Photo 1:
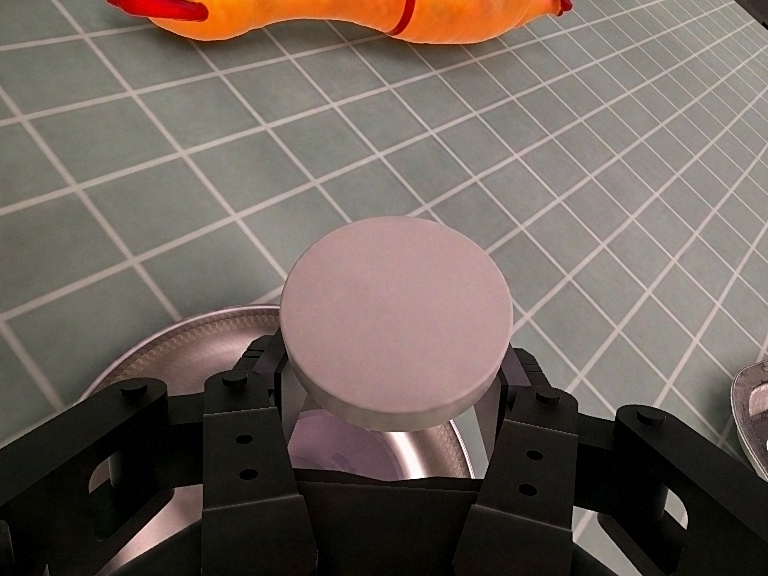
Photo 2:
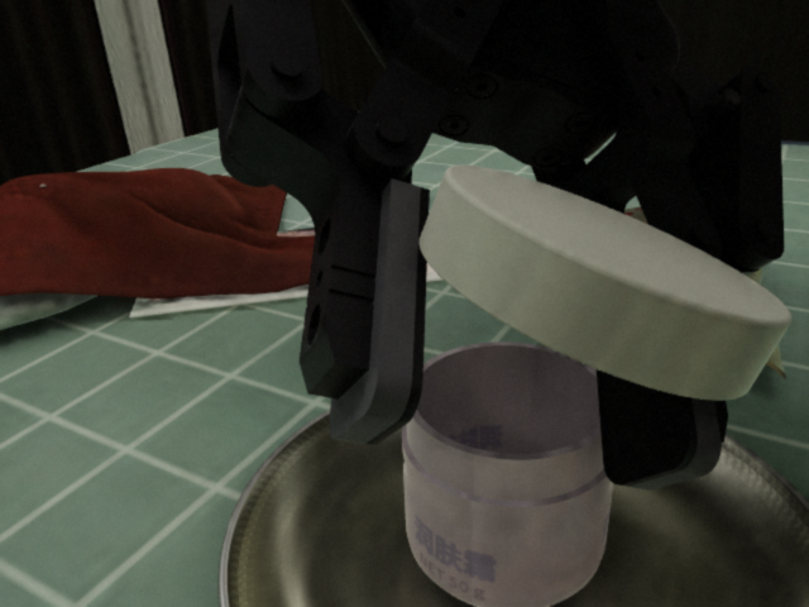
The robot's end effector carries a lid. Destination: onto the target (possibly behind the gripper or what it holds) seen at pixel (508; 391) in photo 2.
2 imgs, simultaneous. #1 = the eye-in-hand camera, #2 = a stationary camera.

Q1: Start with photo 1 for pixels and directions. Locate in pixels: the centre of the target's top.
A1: x=329, y=492
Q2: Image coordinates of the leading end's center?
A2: x=395, y=327
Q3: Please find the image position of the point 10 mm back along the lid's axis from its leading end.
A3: x=396, y=305
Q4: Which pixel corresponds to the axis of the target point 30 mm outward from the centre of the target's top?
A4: x=373, y=461
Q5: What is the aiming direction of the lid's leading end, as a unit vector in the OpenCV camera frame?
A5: [-0.01, 0.57, 0.82]
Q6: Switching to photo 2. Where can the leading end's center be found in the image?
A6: x=579, y=300
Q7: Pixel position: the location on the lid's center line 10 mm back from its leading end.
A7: x=608, y=241
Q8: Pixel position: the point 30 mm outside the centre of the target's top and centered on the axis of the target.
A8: x=512, y=265
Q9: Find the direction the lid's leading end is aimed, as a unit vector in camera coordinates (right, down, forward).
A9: [-0.34, 0.87, 0.35]
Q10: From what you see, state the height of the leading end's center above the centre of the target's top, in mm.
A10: 37.1 mm
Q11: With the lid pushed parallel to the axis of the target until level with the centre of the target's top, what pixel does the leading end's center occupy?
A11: x=564, y=487
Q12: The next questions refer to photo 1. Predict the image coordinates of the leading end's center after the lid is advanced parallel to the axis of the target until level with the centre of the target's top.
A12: x=342, y=384
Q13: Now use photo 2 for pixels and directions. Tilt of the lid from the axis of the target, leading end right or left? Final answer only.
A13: left
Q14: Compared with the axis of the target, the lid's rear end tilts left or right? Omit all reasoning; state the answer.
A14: right
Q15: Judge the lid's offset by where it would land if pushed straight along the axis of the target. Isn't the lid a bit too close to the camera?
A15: Yes
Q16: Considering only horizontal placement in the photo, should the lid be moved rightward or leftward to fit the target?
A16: It should be moved leftward.
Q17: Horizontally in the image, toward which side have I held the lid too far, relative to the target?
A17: The right.
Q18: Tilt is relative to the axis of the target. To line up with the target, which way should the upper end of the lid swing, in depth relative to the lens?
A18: Toward the lens
